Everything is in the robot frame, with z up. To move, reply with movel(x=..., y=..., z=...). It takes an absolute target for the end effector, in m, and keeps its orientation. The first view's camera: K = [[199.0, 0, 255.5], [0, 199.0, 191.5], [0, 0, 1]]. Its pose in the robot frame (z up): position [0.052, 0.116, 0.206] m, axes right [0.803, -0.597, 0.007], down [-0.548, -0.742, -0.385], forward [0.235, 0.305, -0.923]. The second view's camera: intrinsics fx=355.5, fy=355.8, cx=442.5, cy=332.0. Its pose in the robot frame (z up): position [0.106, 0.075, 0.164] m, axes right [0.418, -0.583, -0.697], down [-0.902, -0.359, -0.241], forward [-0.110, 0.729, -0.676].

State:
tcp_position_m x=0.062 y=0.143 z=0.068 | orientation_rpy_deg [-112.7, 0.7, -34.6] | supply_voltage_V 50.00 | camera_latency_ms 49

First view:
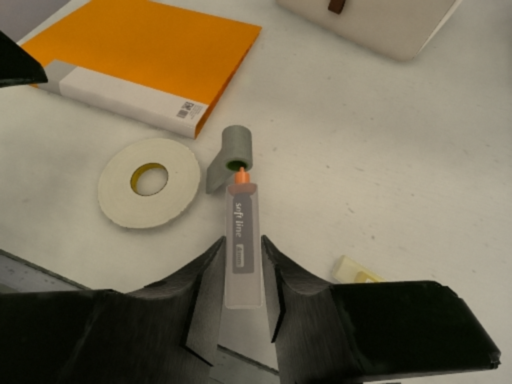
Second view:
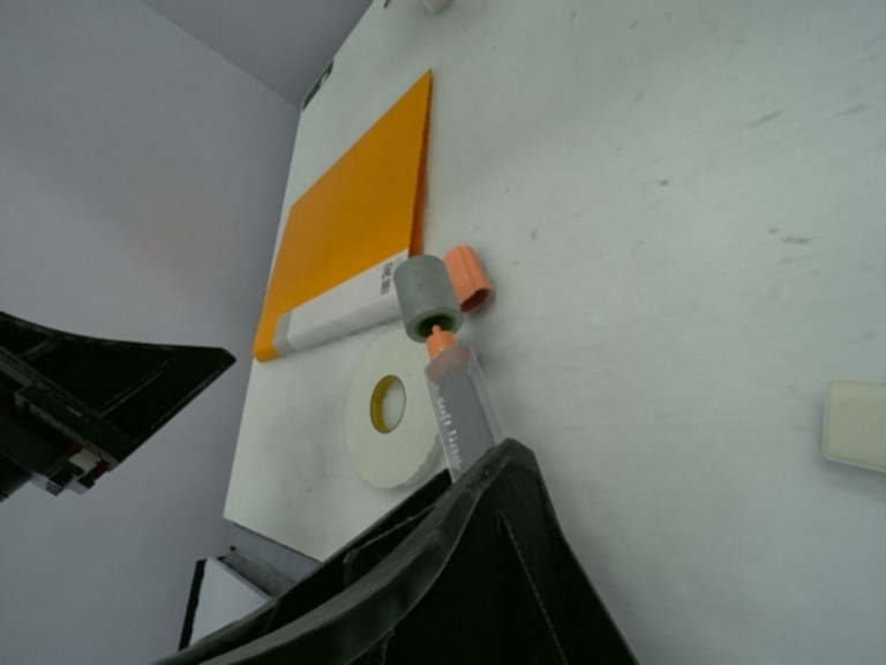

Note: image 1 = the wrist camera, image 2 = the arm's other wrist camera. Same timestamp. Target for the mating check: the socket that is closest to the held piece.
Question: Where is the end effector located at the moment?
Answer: x=0.062 y=0.143 z=0.068

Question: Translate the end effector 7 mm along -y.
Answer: movel(x=0.062, y=0.136, z=0.068)

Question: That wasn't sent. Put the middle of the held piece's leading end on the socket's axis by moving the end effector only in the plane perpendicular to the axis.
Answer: movel(x=0.058, y=0.145, z=0.062)
